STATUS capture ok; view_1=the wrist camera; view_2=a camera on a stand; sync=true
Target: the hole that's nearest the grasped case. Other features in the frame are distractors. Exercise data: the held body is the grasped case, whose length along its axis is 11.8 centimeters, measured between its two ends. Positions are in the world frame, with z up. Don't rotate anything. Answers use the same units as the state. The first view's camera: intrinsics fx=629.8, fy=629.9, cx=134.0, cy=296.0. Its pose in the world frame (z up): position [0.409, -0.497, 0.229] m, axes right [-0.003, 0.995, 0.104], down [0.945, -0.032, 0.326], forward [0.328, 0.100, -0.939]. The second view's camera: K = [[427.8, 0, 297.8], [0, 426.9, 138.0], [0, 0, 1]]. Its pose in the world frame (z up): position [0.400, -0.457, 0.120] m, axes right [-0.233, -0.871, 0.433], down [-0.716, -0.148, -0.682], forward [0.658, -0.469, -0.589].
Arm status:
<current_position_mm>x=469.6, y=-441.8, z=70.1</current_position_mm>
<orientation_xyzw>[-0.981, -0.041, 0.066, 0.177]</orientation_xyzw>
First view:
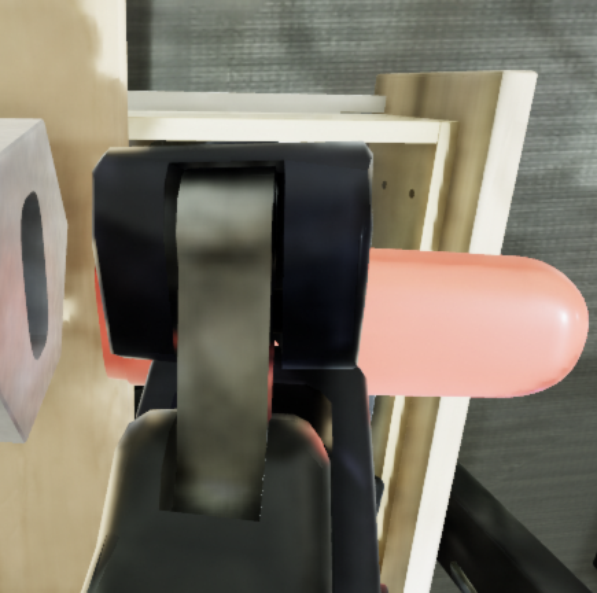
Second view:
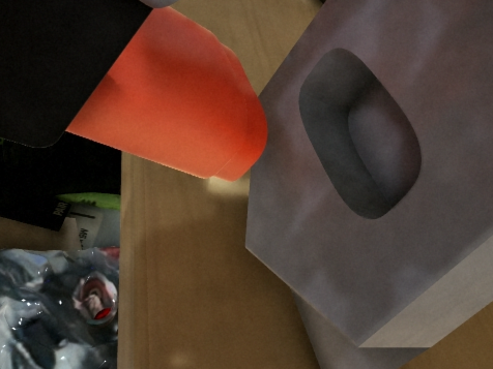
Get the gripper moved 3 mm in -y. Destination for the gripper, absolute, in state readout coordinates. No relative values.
x=469.6, y=-444.8, z=70.1
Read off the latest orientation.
[-0.981, -0.041, 0.066, 0.177]
